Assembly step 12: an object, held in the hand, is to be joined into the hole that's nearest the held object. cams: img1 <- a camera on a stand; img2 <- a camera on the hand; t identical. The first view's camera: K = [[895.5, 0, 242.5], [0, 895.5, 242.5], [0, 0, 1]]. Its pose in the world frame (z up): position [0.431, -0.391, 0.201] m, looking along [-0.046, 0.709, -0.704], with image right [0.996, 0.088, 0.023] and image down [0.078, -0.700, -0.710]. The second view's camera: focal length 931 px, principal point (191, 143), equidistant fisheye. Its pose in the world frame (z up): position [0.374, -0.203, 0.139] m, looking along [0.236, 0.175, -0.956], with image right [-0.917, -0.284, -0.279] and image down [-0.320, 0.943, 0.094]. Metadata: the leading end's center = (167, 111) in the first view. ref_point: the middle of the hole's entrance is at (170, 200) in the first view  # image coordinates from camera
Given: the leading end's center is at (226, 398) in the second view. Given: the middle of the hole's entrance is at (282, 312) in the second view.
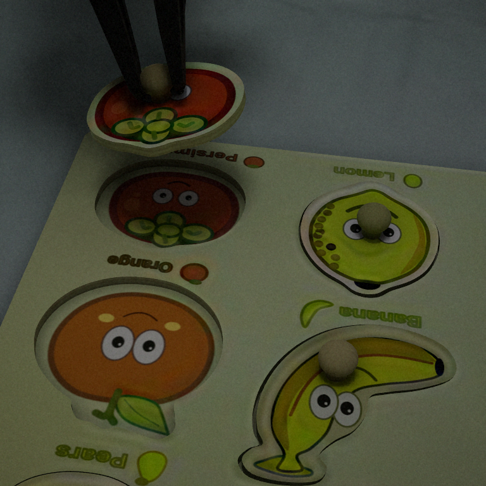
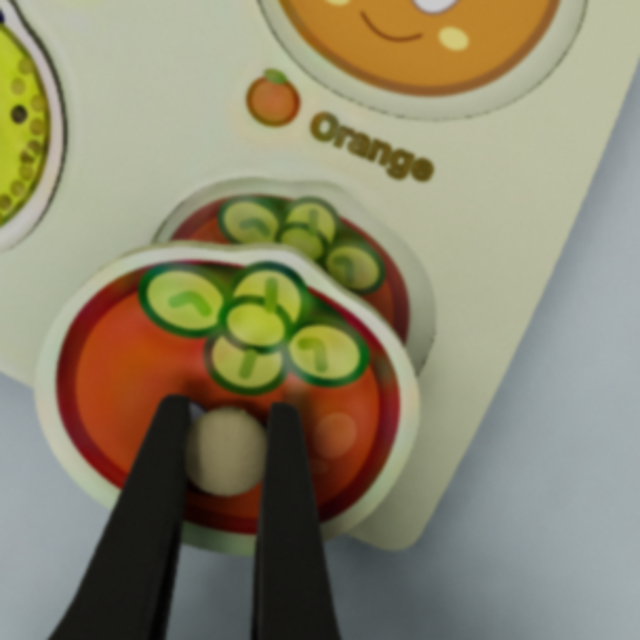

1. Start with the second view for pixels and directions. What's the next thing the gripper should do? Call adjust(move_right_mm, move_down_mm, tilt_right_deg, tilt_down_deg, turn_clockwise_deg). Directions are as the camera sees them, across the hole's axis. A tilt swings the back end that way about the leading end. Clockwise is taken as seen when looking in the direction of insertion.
adjust(0.6, -2.0, -10, -2, 0)

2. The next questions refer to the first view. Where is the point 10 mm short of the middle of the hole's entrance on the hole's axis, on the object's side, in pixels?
(169, 179)

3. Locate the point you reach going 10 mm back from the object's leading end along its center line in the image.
(160, 86)

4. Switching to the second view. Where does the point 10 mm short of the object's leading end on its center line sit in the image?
(221, 428)

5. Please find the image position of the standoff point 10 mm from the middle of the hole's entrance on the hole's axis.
(271, 328)

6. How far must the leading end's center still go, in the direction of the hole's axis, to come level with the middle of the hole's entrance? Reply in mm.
39 mm

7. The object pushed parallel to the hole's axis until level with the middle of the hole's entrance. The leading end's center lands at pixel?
(279, 322)

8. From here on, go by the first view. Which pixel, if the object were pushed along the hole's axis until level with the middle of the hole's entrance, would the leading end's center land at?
(171, 196)

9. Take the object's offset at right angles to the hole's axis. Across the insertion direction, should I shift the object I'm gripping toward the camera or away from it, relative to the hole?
I should shift it toward the camera.

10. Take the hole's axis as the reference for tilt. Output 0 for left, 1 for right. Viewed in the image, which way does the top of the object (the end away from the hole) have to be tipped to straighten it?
1

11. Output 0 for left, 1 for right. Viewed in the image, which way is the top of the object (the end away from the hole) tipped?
0
